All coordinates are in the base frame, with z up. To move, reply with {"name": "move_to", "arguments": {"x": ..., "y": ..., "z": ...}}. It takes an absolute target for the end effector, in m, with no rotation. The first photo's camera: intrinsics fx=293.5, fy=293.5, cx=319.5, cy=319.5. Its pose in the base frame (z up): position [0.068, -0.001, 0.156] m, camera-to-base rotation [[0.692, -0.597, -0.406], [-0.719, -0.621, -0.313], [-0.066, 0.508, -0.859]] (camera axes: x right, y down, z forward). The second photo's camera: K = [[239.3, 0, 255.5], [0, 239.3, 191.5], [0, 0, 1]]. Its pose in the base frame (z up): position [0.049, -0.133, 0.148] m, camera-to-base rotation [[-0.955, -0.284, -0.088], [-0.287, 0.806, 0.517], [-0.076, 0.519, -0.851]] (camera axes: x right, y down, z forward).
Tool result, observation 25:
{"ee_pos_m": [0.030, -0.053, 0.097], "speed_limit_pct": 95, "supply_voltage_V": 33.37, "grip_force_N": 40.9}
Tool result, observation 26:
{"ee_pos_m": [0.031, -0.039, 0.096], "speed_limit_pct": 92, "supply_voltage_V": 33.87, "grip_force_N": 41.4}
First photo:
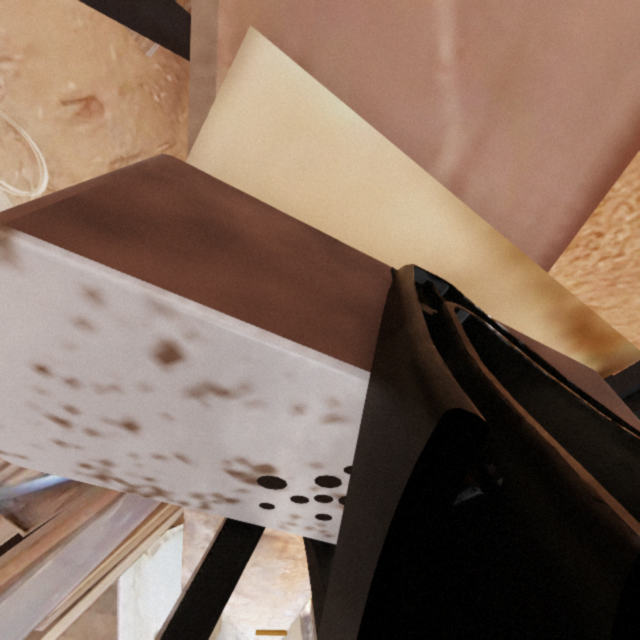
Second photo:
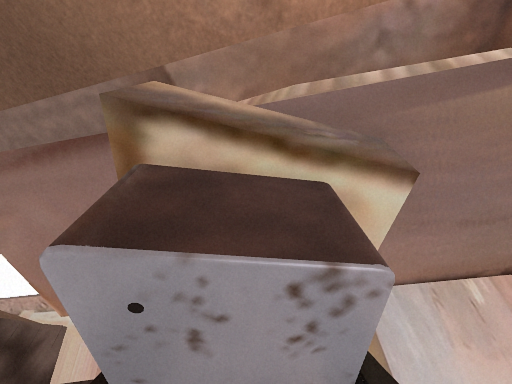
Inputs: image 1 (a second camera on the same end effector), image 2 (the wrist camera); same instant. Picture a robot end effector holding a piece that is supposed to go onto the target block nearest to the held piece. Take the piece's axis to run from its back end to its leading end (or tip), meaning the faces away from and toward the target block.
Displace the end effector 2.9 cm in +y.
{"name": "move_to", "arguments": {"x": 0.031, "y": -0.010, "z": 0.096}}

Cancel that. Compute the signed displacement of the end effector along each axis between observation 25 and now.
[0.001, 0.014, -0.001]

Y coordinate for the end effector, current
-0.039

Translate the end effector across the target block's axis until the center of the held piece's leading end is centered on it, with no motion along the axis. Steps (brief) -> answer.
Now at [0.031, -0.039, 0.096]
Move by [0.001, -0.004, 0.000]
x: 0.031 + 0.001 = 0.032
y: -0.039 - 0.004 = -0.043
z: 0.096 + 0.000 = 0.096
=> {"name": "move_to", "arguments": {"x": 0.032, "y": -0.043, "z": 0.096}}
